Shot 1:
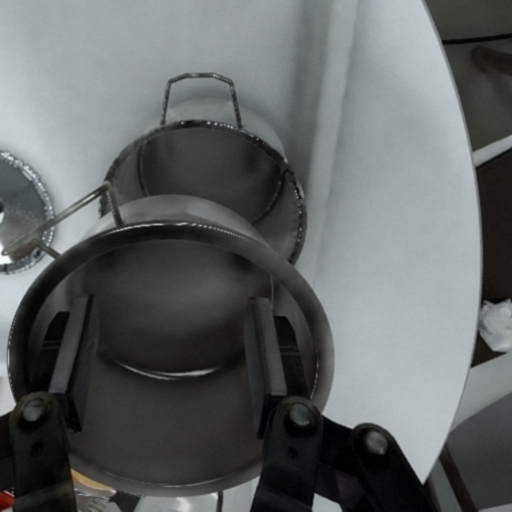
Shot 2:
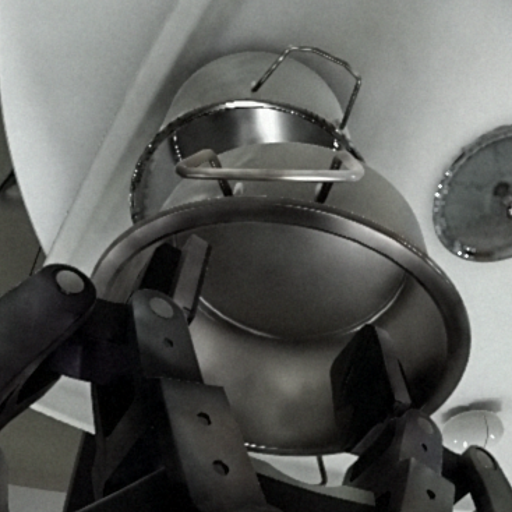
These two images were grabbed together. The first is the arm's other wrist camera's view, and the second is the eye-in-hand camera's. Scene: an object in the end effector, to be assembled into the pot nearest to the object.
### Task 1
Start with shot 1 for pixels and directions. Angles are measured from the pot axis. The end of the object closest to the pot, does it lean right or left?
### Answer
It leans left.

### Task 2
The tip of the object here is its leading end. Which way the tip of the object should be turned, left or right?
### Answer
It should be turned to the right.

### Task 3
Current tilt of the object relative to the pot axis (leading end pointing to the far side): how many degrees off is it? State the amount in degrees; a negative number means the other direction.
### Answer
4.6

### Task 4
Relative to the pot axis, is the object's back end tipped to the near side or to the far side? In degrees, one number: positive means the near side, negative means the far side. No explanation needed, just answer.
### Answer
4.6

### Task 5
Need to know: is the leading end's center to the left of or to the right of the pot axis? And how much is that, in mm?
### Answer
left, 5 mm

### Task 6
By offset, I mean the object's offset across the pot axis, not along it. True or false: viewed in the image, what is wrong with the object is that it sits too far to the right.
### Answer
False

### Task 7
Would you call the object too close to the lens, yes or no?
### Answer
No

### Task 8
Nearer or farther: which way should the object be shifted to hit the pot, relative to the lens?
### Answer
Nearer
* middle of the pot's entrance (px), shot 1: (200, 222)
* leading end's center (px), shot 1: (173, 291)
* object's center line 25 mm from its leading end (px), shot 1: (171, 331)
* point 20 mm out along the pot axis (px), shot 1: (195, 244)
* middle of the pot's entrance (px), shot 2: (250, 215)
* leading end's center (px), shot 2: (289, 256)
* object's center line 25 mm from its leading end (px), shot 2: (280, 310)
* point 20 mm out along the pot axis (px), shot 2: (249, 248)
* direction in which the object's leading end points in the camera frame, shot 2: [0.13, -0.42, 0.90]
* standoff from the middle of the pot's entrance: 34 mm
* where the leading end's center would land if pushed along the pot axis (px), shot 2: (286, 197)
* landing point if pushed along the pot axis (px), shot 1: (183, 247)
